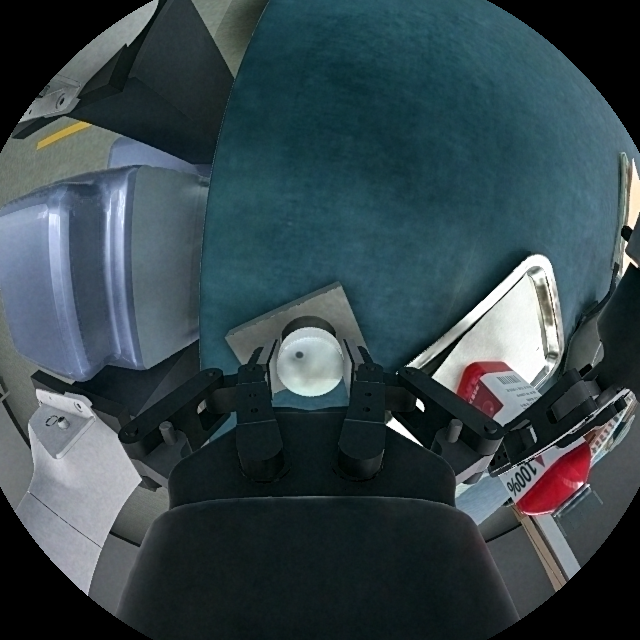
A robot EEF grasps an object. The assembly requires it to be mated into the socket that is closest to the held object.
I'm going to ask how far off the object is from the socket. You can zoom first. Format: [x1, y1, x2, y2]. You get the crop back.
[250, 300, 370, 420]
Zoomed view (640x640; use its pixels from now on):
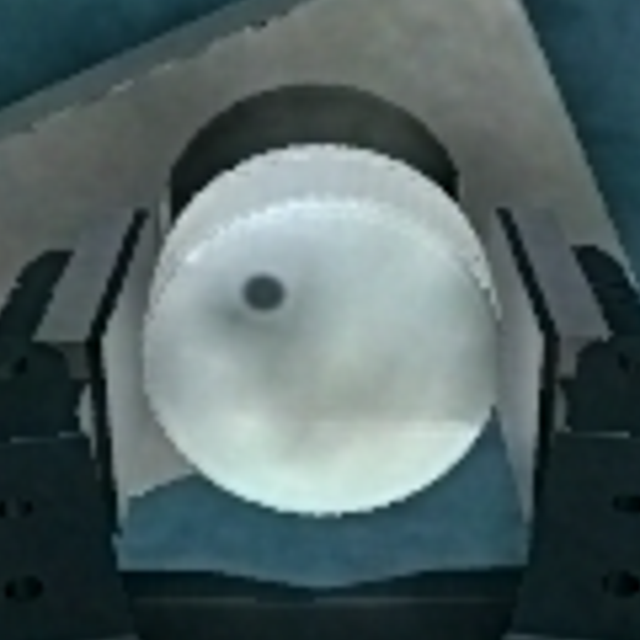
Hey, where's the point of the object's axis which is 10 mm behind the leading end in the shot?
x=323, y=338
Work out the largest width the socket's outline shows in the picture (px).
305
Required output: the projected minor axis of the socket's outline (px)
271
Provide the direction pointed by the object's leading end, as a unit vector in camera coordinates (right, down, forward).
[-0.05, -0.30, 0.95]
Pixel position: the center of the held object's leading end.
x=322, y=300
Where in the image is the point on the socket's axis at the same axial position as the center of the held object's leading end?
x=317, y=303
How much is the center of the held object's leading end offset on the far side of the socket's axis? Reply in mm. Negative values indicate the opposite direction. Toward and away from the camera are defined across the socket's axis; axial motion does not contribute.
-0.3
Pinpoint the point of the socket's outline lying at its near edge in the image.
x=308, y=83
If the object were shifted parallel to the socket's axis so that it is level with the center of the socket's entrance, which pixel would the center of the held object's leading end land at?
x=318, y=224
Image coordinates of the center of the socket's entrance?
x=314, y=226
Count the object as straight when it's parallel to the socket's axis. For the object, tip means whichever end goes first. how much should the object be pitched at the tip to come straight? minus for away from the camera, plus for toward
+4.6°
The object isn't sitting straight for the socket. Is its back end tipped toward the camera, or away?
Toward
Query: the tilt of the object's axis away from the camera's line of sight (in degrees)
25.6
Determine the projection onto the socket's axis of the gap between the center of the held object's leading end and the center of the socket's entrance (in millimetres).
20.7
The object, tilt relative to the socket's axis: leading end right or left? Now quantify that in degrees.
0.3° right
